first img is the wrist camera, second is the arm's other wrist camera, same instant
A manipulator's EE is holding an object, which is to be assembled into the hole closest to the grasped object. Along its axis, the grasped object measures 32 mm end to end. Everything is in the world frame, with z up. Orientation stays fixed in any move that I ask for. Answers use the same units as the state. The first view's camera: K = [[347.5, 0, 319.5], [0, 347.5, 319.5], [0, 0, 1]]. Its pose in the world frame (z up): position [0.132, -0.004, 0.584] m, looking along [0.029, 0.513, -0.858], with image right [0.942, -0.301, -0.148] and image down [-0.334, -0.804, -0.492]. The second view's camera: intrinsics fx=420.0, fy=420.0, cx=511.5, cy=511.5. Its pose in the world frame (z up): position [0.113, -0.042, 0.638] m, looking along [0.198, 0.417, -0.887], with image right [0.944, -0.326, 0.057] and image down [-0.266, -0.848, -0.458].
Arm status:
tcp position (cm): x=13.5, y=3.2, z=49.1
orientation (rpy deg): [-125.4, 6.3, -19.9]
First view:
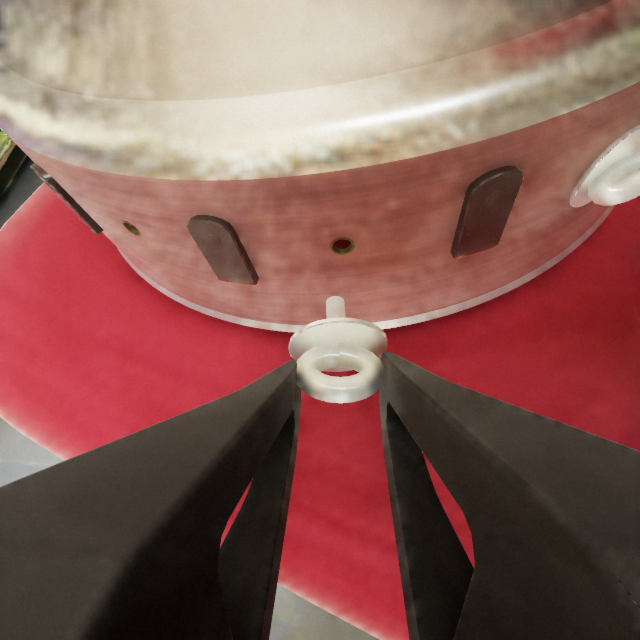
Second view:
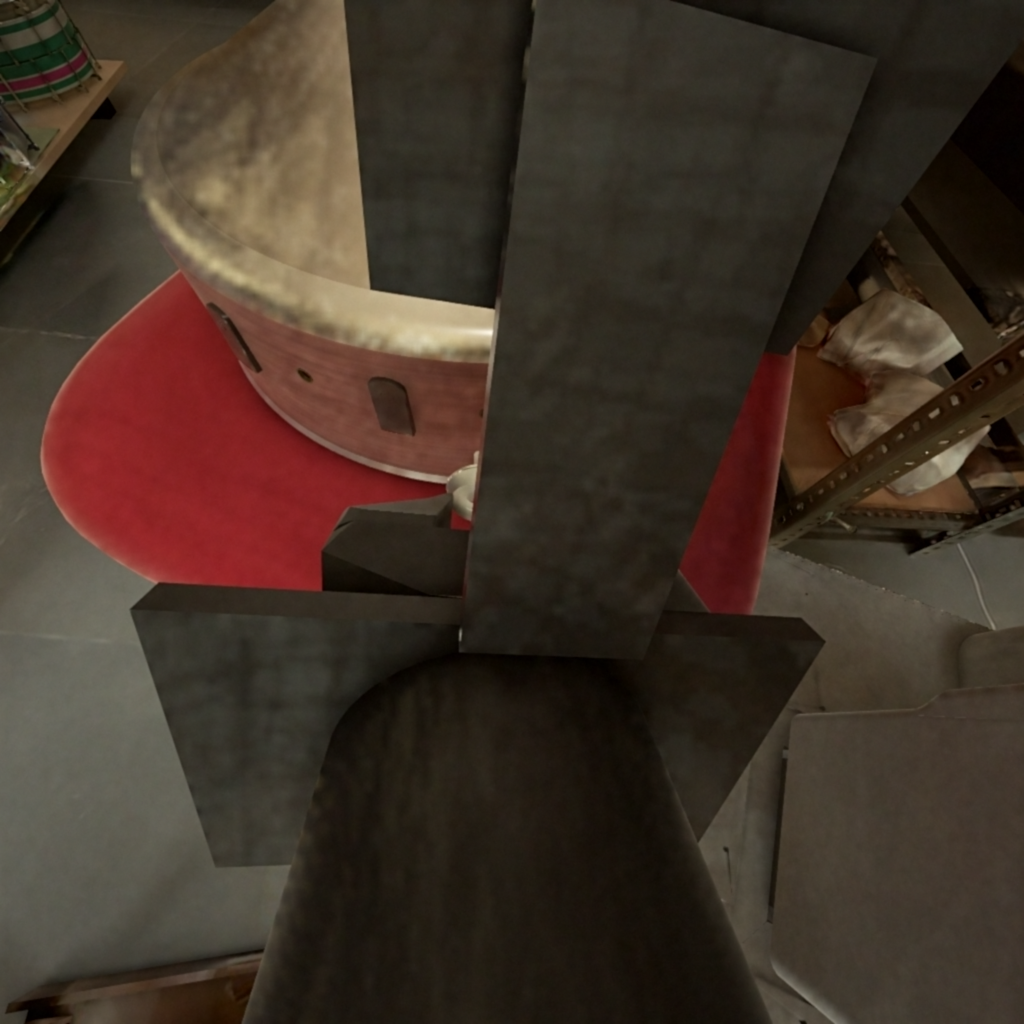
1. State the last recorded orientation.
[-125.4, 6.3, -19.9]

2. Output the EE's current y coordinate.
3.2 cm

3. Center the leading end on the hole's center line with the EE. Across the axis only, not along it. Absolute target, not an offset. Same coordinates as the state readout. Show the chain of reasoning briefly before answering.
Now at x=13.5, y=3.2, z=49.1
Move by x=0.3, y=-0.1, z=0.2
x: 13.5 + 0.3 = 13.8
y: 3.2 - 0.1 = 3.1
z: 49.1 + 0.2 = 49.3
=> x=13.8, y=3.1, z=49.3

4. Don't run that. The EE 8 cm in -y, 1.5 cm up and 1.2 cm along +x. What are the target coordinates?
x=14.7, y=-4.8, z=50.6
